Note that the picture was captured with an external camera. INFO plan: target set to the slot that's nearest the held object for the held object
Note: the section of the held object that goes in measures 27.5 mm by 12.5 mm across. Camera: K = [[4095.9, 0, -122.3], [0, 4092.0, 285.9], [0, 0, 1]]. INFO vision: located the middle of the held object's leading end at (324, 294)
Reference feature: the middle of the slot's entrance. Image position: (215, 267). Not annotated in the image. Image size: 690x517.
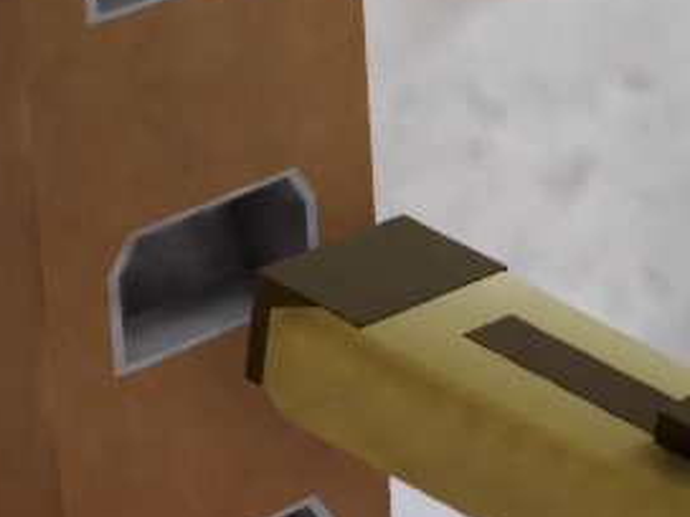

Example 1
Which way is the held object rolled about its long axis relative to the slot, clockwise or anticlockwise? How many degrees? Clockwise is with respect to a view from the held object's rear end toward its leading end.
Clockwise, 1°
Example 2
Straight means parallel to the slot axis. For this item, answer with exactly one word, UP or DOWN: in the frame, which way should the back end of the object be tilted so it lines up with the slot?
UP
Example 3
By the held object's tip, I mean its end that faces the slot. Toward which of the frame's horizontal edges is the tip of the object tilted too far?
Toward the top edge
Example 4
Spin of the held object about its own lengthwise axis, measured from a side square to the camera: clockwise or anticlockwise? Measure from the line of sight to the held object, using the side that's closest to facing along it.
Anticlockwise
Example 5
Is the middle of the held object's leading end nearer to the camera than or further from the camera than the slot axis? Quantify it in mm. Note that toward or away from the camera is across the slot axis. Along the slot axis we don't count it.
Further, 0.5 mm
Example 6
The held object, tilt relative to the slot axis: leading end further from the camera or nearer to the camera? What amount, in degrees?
Nearer, 4°
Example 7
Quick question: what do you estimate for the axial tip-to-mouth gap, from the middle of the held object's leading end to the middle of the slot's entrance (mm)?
15.1 mm
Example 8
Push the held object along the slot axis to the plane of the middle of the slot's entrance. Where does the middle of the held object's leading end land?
(219, 266)
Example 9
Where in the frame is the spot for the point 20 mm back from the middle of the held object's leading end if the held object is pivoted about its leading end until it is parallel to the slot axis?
(472, 333)
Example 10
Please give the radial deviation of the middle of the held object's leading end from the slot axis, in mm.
0.5 mm
